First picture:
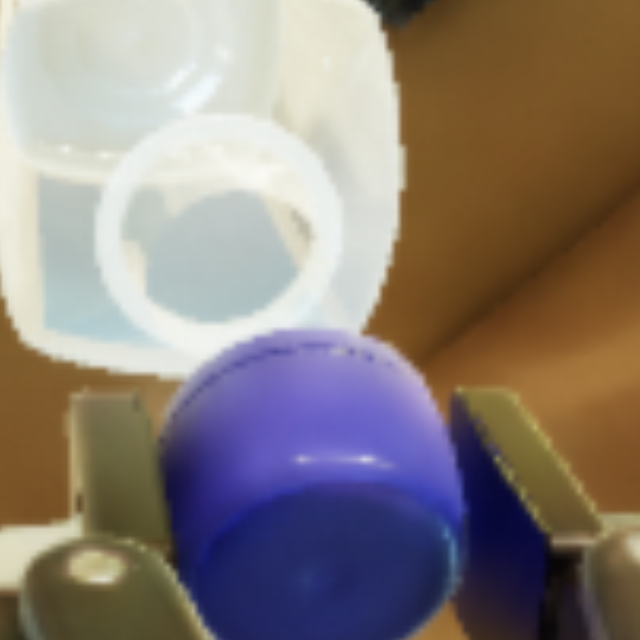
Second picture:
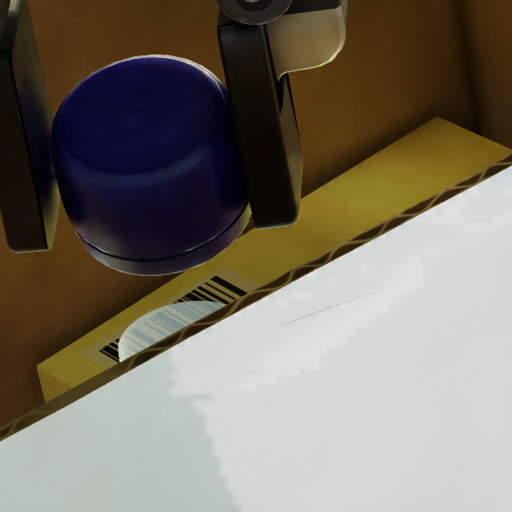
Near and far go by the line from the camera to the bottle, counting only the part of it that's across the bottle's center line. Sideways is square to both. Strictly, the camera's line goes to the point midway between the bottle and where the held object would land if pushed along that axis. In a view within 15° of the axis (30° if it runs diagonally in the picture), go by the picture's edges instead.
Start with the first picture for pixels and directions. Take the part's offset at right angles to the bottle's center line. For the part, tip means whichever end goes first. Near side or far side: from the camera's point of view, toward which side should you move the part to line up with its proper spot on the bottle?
Near side

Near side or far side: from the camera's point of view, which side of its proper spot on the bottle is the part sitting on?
Far side

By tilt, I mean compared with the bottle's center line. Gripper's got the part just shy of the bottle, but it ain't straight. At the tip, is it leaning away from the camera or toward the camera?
Toward

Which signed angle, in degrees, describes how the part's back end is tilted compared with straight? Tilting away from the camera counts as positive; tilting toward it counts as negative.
+14°

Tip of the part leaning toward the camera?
Yes

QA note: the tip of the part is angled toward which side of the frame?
Right

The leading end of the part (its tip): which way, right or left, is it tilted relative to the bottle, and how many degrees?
Right, 6°

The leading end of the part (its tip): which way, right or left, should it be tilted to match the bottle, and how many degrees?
Left, 6°
